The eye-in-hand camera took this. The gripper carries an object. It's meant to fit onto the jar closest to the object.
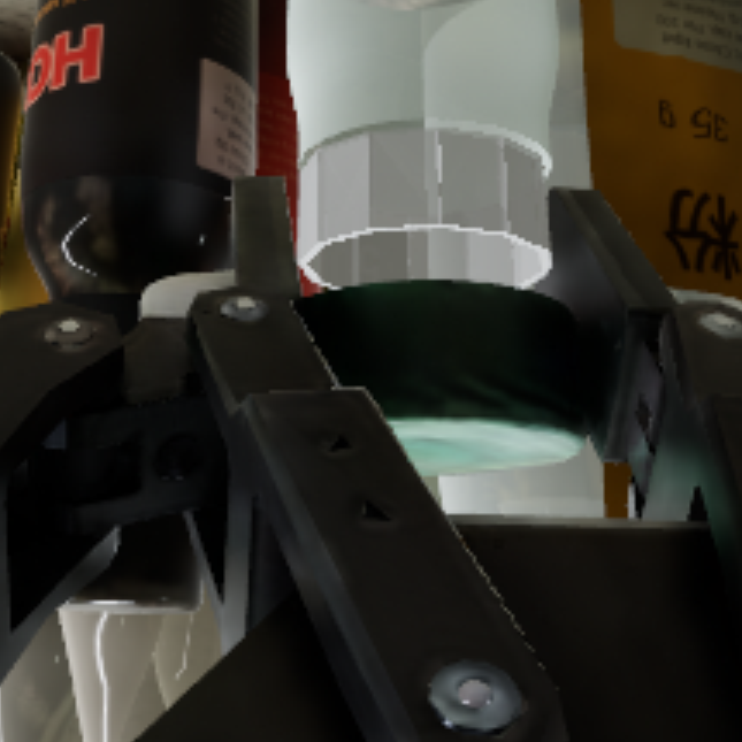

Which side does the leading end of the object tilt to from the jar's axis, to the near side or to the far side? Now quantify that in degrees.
1 deg to the far side
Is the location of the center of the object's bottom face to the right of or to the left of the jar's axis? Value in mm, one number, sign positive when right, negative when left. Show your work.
Leading end at [420, 323], jar at [424, 266]
Gap along the axis ≈ 9.2 mm
Pushed straight on, it lands at [418, 259]
Its miss has a component of 5.7 px left
Scale that way ≈ 7.11 px/mm
Offset = 5.7 / 7.11 = 0.8 mm
Final answer: -0.8
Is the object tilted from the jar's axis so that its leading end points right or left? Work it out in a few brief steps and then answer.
Leading end at [420, 323]
10 mm back along its center line: [424, 396]
If it were straight, that would be at [421, 396]
The difference has a component of 2.3 px right
At about 7.54 px/mm, that's 2.3 / 7.54 = 0.3 mm
Its back end leans asin(0.3 / 10) = 2° that way, so its leading end points left
Final answer: left
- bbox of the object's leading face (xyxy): [271, 275, 574, 361]
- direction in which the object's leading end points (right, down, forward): [0.02, -0.90, 0.43]
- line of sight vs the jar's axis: 72 deg
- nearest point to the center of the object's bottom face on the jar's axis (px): [426, 330]
